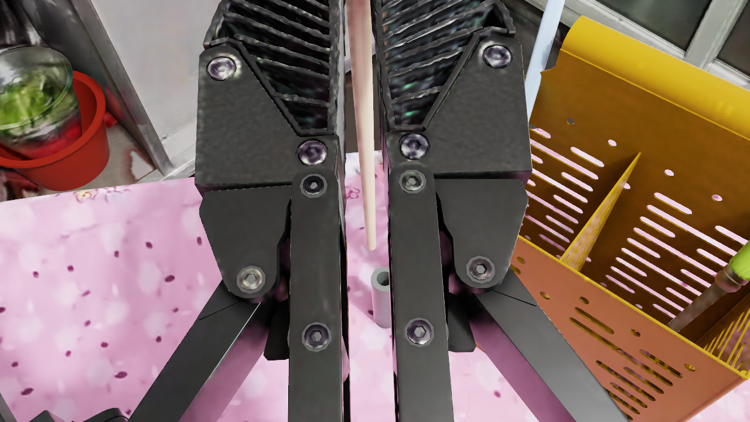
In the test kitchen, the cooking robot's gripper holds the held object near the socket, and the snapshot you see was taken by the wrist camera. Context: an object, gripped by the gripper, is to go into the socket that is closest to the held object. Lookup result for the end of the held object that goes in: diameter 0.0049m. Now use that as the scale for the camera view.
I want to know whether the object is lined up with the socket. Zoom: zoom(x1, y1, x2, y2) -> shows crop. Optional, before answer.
zoom(320, 210, 420, 310)
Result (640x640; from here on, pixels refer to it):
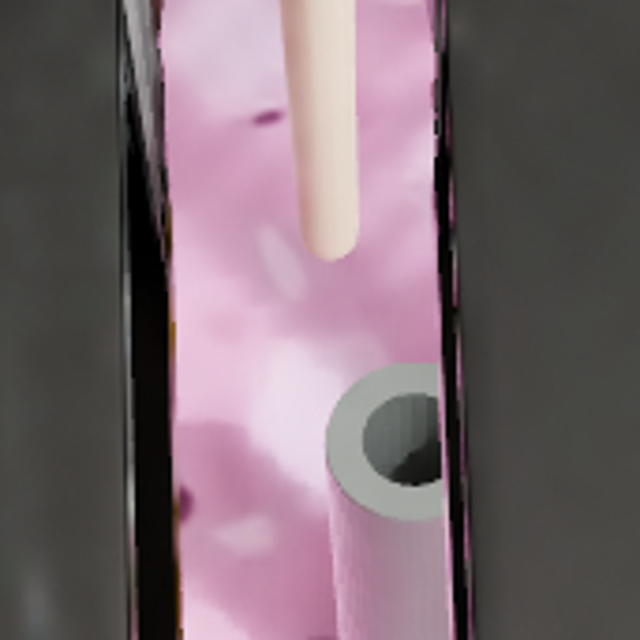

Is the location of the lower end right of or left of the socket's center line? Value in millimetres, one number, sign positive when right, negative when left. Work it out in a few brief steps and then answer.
Lower end at (329, 239), socket at (413, 439)
Gap along the axis ≈ 31.0 mm
Pushed straight in, it lands at (342, 422)
Its miss has a component of 70.2 px left
Scale that way ≈ 11.9 px/mm
Offset = 70.2 / 11.9 = 5.9 mm
Answer: -5.9

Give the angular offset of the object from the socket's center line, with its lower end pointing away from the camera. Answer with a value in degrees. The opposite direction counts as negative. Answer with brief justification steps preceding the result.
If it were straight, the object would be seen about 30° from end-on
It's seen about 24° from end-on
Its upper end leans 30 - 24 = 6° towards the camera, so its lower end points away from the camera
Answer: 6

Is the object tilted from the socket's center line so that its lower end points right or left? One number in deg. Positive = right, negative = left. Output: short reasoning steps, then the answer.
Lower end at (329, 239)
30 mm back along its center line: (319, 69)
If it were straight, that would be at (314, 30)
The difference has a component of 3.8 px right
At about 14.04 px/mm, that's 3.8 / 14.04 = 0.3 mm
Its upper end leans asin(0.3 / 30) = 1° that way, so its lower end points left
Answer: -1

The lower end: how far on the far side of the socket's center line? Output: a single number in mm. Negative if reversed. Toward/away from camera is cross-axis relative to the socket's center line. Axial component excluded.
2.0
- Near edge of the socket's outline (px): (416, 486)
